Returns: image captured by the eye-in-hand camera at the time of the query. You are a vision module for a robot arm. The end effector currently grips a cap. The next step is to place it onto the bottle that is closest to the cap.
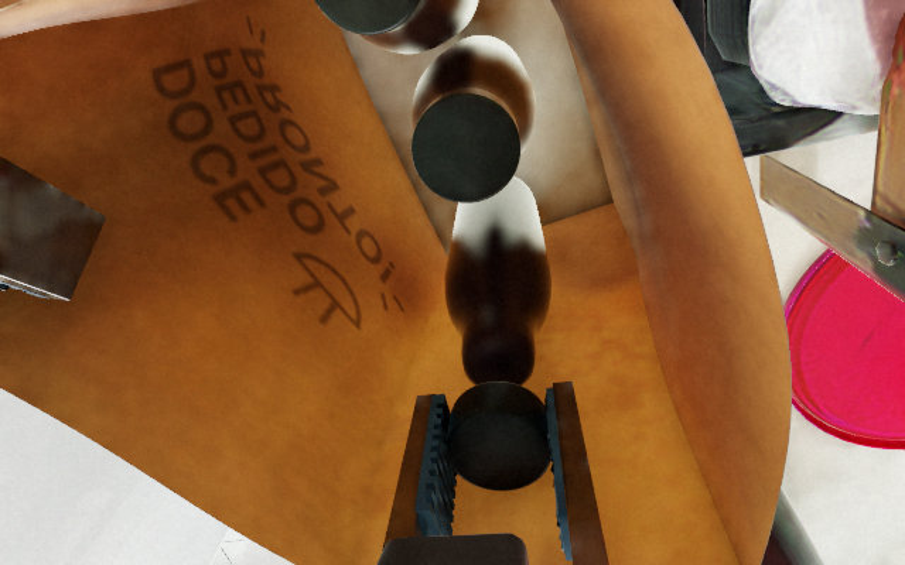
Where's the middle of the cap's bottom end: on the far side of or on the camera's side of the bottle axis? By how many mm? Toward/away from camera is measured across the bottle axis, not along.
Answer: 4.5 mm to the far side

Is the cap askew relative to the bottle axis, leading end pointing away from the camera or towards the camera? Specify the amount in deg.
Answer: 0°

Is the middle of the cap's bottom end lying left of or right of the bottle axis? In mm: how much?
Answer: 0.0 mm

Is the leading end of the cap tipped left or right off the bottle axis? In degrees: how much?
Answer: 2° right

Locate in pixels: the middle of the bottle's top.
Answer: x=498, y=369

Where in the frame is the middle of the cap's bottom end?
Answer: x=499, y=420

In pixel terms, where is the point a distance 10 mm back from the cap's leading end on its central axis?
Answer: x=498, y=442

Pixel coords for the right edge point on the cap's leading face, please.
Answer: x=549, y=421

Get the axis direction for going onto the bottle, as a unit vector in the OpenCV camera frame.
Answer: [0.07, -0.45, 0.89]

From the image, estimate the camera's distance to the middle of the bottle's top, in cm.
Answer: 19.0 cm

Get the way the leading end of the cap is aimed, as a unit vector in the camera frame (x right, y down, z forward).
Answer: [0.10, -0.44, 0.89]

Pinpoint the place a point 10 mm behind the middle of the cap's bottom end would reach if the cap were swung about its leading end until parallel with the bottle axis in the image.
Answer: x=499, y=442

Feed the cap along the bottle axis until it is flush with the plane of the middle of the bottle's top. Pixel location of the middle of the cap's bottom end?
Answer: x=498, y=380
